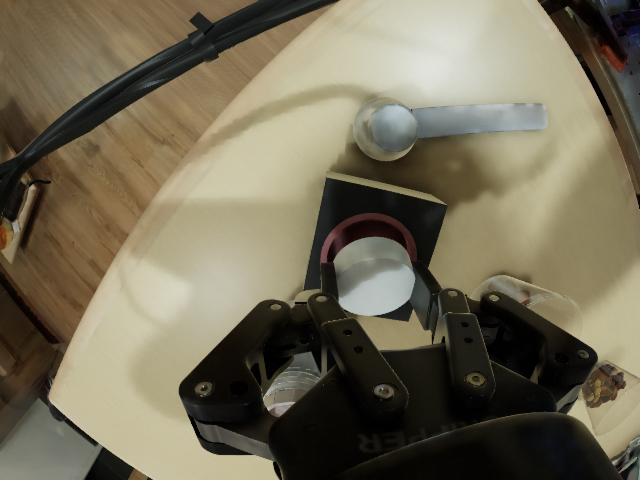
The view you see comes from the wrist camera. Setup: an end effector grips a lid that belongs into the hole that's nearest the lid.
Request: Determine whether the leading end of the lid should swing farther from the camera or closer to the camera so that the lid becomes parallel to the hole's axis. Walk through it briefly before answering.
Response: Leading end at x=371, y=268
10 mm back along its center line: x=373, y=280
If it were straight, that would be at x=373, y=275
The difference has a component of 5.0 px farther from the camera
At about 1.66 px/mm, that's 5.0 / 1.66 = 3.0 mm
Its tail end leans asin(3.0 / 10) = 17° that way, so its leading end points closer to the camera
Answer: Farther
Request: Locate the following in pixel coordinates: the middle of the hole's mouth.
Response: x=369, y=260
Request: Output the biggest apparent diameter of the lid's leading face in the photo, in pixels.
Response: 79 px
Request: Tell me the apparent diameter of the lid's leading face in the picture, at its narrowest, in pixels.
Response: 57 px
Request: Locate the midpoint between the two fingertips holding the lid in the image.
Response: x=371, y=277
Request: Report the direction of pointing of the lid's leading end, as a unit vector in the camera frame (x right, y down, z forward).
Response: [0.01, -0.61, 0.80]
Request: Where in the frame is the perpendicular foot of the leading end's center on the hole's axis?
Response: x=371, y=267
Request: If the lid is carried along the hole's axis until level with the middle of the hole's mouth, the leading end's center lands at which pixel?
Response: x=369, y=261
